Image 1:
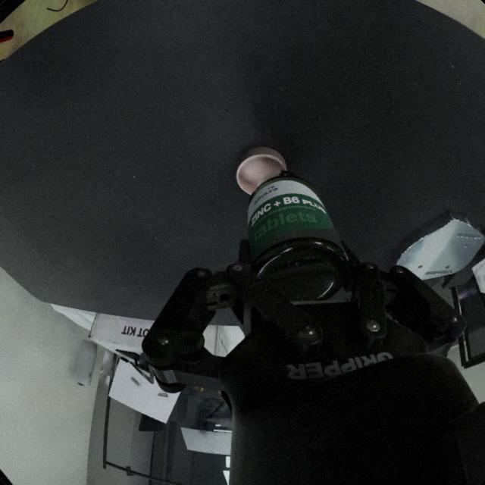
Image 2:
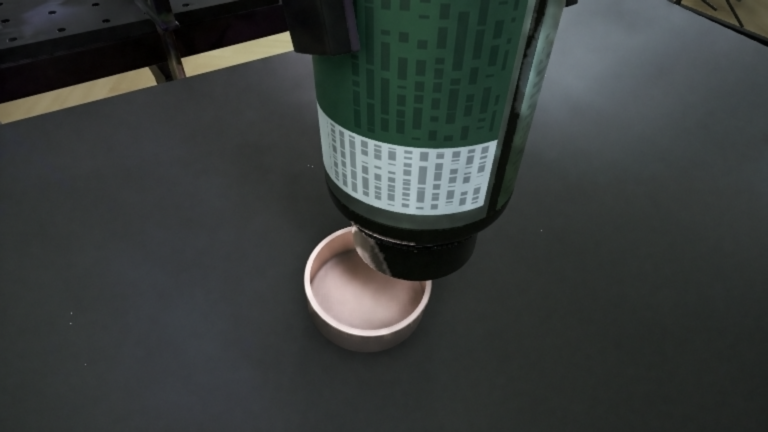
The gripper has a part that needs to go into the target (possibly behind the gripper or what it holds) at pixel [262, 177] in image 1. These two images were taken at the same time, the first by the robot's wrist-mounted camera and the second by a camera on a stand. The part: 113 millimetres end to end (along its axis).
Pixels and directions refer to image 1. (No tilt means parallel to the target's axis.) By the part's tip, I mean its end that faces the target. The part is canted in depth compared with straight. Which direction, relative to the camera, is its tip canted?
Away from the camera
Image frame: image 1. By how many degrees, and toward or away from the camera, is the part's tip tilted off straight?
9 degrees, away from the camera.
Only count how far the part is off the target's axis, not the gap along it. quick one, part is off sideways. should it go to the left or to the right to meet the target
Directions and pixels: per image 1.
to the left
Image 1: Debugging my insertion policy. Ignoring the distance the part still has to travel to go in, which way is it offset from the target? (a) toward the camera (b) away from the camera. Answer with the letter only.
b
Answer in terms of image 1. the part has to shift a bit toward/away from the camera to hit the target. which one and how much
toward, 6 mm
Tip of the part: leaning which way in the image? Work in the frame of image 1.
Left
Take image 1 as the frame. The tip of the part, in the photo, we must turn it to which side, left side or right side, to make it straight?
right
